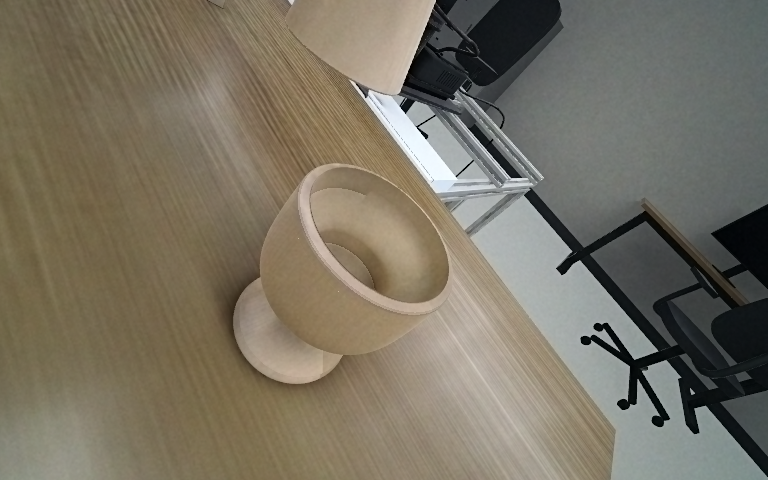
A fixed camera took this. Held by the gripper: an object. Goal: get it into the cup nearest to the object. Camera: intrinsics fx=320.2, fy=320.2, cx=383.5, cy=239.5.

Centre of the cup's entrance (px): (385, 229)
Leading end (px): (346, 56)
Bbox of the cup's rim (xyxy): [309, 168, 447, 303]
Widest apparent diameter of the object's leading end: 136 px
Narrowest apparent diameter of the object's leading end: 32 px
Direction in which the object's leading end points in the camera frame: [-0.52, 0.64, 0.57]
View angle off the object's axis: 77°
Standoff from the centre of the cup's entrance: 26.0 mm
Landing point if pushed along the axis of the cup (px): (293, 153)
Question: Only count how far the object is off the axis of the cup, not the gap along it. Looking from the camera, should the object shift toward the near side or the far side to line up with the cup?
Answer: Near side
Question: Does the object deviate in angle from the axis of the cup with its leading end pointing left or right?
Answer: Right
